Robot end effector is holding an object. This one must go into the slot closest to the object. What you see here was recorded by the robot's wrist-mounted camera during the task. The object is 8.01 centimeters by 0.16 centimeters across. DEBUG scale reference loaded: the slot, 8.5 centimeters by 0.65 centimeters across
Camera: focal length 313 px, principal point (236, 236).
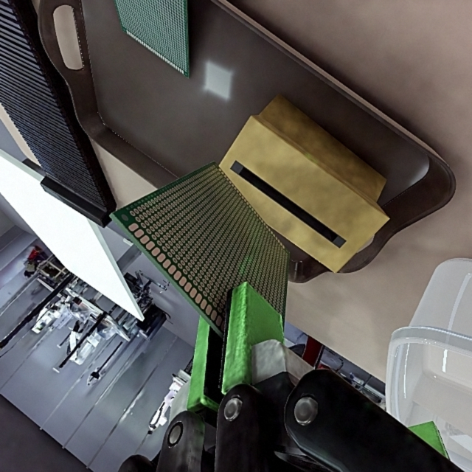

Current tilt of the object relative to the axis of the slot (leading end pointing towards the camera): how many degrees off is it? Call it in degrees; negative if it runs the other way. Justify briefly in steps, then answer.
If it were straight, the object would be seen about 18° from end-on
It's seen about 18° from end-on
Its back end leans 18 - 18 = 0°
Answer: 0
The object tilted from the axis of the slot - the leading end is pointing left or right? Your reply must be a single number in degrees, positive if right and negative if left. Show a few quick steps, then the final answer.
Leading end at (252, 208)
50 mm back along its center line: (238, 234)
If it were straight, that would be at (239, 235)
The difference has a component of 0.4 px left
At about 1.91 px/mm, that's 0.4 / 1.91 = 0.2 mm
Its back end leans asin(0.2 / 50) = 0° that way
Answer: 0
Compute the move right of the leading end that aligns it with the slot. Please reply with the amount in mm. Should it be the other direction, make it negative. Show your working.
Leading end at (252, 208), slot at (288, 205)
Gap along the axis ≈ 22.8 mm
Pushed straight in, it lands at (256, 199)
Its miss has a component of 32.1 px left
Scale that way ≈ 1.37 px/mm
Offset = 32.1 / 1.37 = 23.4 mm
Answer: +23.4
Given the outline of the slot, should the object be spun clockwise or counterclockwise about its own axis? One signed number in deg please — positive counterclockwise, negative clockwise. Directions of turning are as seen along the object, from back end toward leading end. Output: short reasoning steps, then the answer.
Across its leading end, its midline runs from (213, 161) to (288, 253)
Matched to the slot, that would run from (203, 173) to (300, 243)
So it's rolled about 15° clockwise
Answer: +15
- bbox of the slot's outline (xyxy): [238, 166, 338, 242]
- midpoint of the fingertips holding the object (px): (242, 313)
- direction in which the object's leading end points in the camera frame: [0.19, -0.35, 0.92]
